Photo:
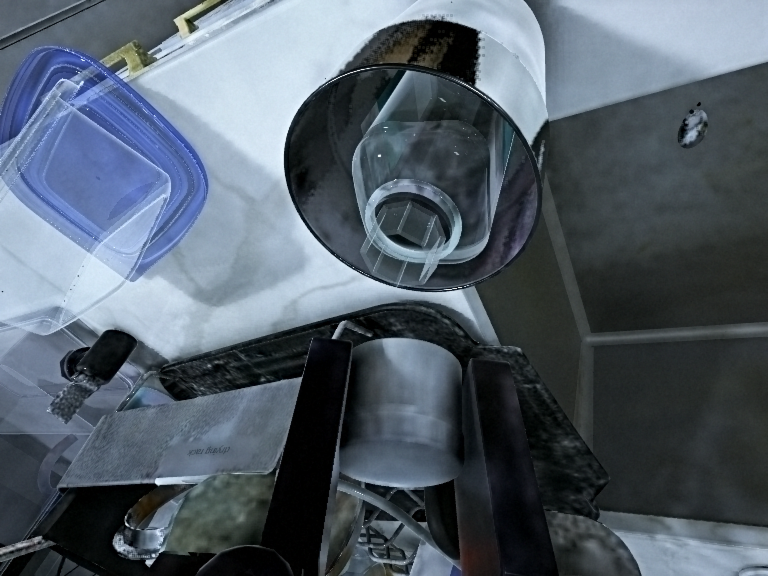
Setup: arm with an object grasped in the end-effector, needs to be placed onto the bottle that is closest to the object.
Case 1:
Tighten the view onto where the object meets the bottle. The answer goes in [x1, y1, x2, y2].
[200, 110, 630, 540]
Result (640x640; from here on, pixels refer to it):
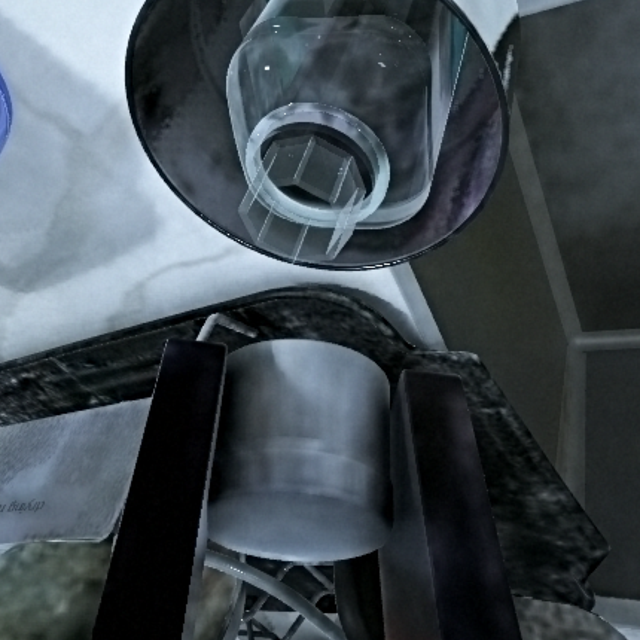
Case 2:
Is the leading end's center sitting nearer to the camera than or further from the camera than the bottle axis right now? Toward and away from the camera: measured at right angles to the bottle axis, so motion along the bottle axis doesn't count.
further
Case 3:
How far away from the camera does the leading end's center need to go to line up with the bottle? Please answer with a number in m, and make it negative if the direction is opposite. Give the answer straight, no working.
-0.001
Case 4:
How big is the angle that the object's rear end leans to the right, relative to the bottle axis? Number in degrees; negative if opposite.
+14
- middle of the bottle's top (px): (293, 222)
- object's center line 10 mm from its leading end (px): (296, 458)
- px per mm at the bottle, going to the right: 6.5
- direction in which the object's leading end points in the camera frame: [0.07, -0.78, 0.63]
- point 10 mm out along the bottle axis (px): (275, 268)
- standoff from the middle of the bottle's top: 0.027 m
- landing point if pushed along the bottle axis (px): (346, 245)
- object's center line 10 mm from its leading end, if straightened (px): (278, 452)
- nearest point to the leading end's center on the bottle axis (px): (237, 359)
